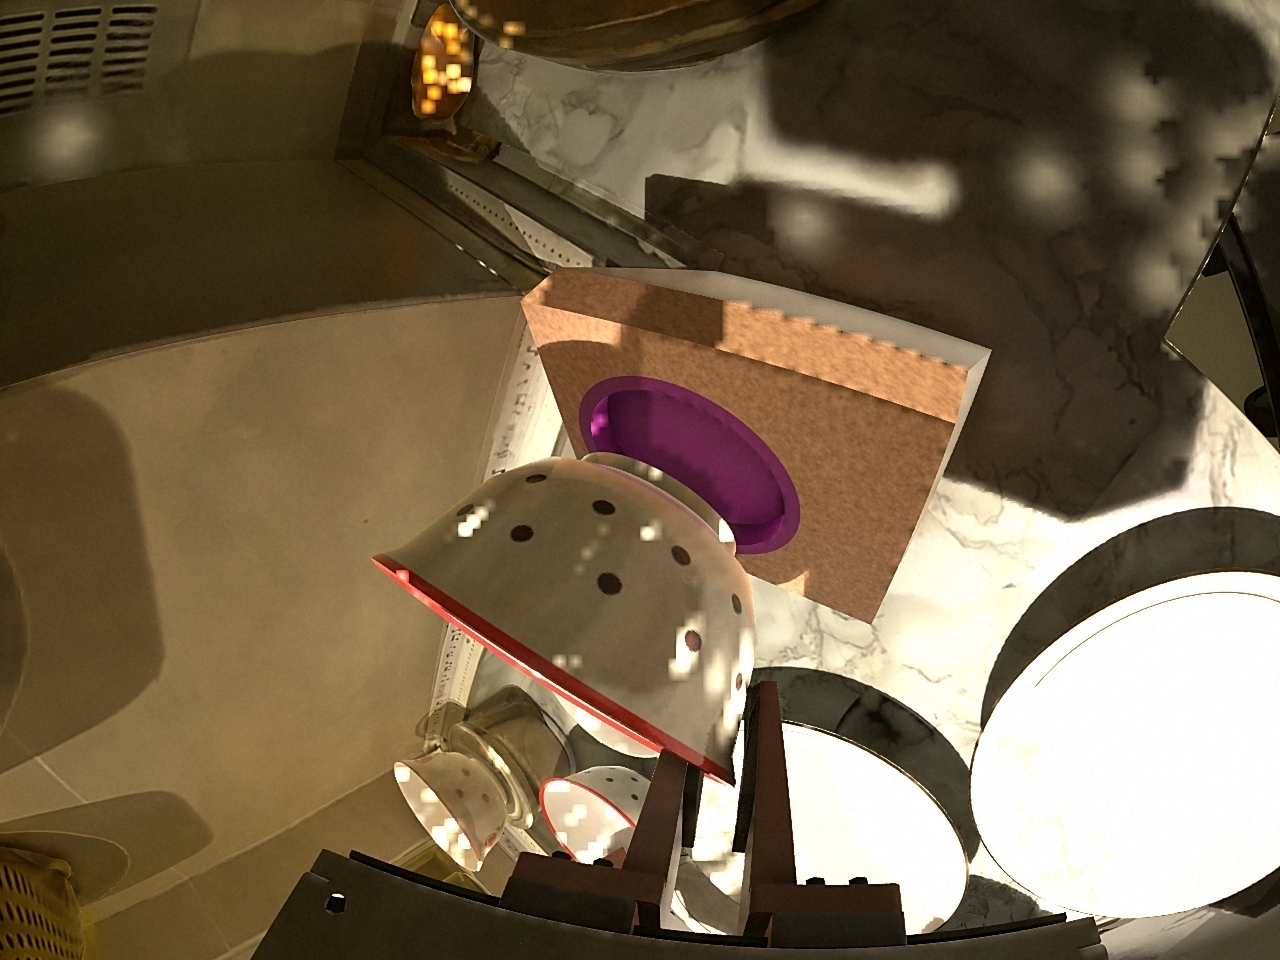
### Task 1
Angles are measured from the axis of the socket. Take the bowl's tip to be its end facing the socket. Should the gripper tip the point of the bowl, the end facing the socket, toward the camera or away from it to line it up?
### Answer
Away from it
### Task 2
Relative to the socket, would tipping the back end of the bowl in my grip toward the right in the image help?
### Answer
No
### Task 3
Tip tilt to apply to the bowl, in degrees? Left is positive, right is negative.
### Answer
-2°
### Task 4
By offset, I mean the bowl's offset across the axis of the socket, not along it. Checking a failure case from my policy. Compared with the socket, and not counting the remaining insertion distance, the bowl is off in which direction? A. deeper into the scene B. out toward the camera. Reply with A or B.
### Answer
B
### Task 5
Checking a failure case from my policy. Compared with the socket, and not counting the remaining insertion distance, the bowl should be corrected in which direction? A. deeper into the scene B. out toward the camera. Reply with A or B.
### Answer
A
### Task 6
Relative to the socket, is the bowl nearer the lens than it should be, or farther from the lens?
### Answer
Nearer
